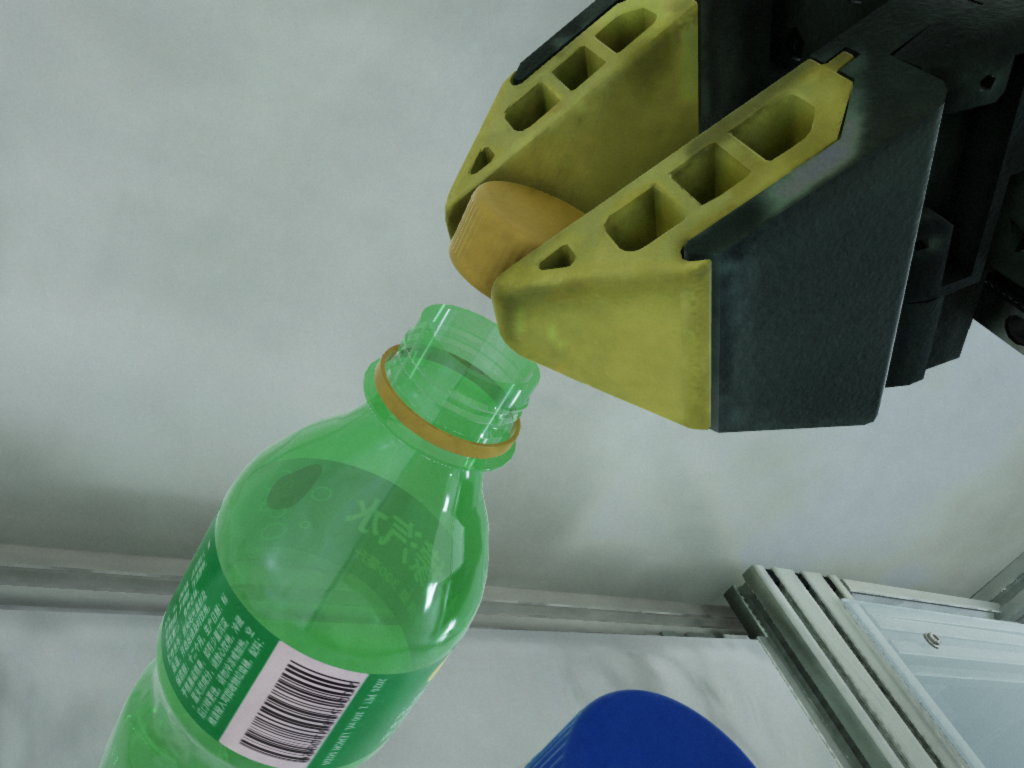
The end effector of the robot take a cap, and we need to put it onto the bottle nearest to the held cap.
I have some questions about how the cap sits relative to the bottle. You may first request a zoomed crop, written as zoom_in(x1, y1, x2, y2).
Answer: zoom_in(320, 130, 650, 460)
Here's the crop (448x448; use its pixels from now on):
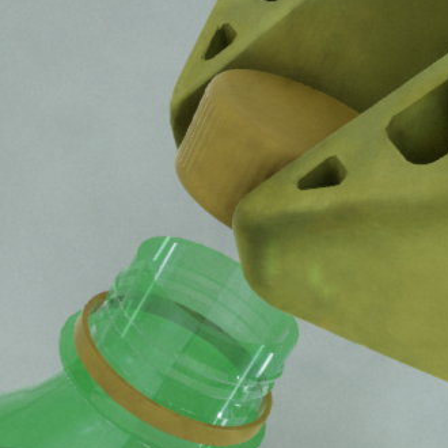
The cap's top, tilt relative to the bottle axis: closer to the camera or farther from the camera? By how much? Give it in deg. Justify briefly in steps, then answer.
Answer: If it were straight, the cap would be seen about 71° from end-on
It's seen about 68° from end-on
Its top leans 71 - 68 = 3° closer to the camera, so its bottom points farther from the camera
So: 3° closer
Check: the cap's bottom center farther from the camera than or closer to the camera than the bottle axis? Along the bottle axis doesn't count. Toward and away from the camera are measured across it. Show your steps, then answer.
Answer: Bottom at (275, 202), bottle at (220, 292)
Gap along the axis ≈ 12.2 mm
Pushed straight on, it lands at (232, 272)
Its miss has a component of 23.8 px farther from the camera
Scale that way ≈ 2.9 px/mm
Offset = 23.8 / 2.9 = 8.2 mm
So: farther
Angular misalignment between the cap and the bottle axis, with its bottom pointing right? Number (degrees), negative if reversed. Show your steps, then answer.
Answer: Bottom at (275, 202)
10 mm back along its center line: (306, 139)
If it were straight, that would be at (313, 141)
The difference has a component of 6.6 px left
At about 7.52 px/mm, that's 6.6 / 7.52 = 0.9 mm
Its top leans asin(0.9 / 10) = 5° that way, so its bottom points right
So: 5
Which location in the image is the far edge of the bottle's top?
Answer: (238, 262)
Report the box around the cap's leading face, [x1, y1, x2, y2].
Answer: [173, 143, 373, 267]
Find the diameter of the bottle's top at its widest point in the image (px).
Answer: 184
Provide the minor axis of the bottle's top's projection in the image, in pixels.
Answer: 76
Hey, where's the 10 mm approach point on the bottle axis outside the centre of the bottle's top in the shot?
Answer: (256, 233)
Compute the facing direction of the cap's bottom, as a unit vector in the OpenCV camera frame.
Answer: [-0.41, 0.77, 0.49]
